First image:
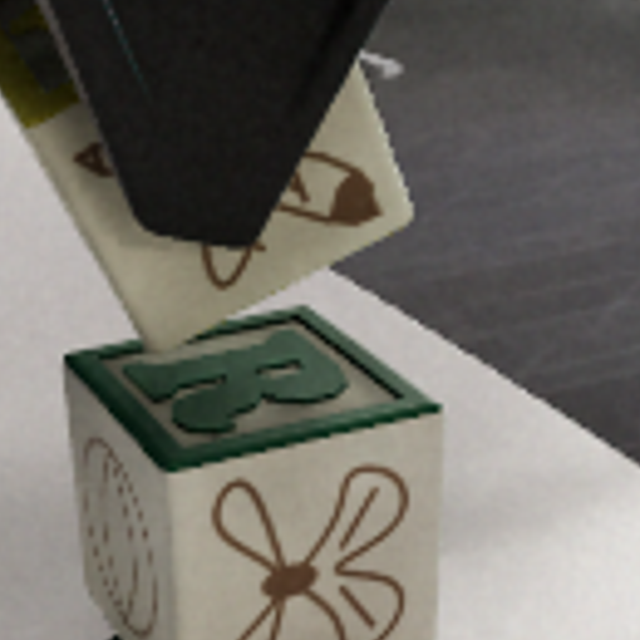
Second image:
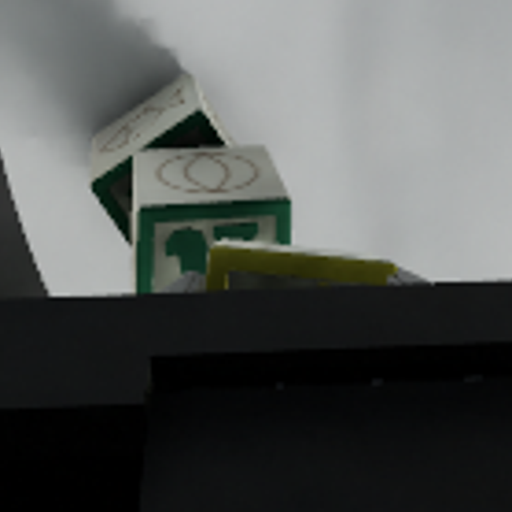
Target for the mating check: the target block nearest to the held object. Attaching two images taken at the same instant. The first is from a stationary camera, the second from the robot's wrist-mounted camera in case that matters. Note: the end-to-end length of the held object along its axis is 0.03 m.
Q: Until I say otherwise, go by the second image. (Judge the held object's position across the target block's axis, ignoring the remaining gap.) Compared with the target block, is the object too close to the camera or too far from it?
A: Too far

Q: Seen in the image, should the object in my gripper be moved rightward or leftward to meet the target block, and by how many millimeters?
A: Leftward, 11 mm

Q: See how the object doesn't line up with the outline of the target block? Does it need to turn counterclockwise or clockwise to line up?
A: counterclockwise

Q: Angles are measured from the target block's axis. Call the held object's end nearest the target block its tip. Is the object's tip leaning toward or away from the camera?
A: It's leaning away from the camera.

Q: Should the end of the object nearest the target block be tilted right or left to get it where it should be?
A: left

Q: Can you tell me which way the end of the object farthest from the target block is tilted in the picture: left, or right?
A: Left
